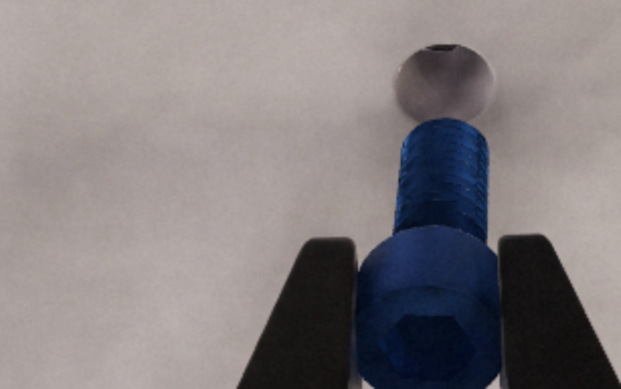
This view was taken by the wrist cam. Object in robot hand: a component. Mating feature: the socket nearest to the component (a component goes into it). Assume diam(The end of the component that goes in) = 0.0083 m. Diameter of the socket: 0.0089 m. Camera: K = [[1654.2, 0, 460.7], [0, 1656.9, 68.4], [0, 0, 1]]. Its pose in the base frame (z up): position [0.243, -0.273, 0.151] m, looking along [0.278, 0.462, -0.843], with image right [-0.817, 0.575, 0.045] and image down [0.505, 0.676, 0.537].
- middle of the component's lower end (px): (445, 151)
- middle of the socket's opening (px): (444, 87)
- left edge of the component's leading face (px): (401, 152)
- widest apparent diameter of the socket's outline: 96 px
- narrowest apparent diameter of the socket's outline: 80 px
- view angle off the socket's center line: 33°
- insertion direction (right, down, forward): [-0.05, -0.54, 0.84]
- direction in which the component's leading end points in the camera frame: [0.04, -0.51, 0.86]
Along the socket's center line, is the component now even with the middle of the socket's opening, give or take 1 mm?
no
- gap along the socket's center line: 4.4 mm
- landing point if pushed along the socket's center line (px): (443, 125)
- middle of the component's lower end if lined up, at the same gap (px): (446, 113)
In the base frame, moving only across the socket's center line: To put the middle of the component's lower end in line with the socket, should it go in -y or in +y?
-y
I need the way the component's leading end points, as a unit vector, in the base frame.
[-0.05, 0.07, -1.00]
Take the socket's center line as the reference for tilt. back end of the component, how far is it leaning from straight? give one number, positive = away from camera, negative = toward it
-2°
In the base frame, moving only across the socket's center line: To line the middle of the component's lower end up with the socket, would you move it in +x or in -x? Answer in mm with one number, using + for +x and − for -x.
-2.6
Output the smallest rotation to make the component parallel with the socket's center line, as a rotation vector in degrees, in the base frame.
[-4, -3, 0]
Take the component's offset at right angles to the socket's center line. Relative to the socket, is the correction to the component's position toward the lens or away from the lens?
Toward the lens
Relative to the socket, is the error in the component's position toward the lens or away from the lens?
Away from the lens
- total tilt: 5°
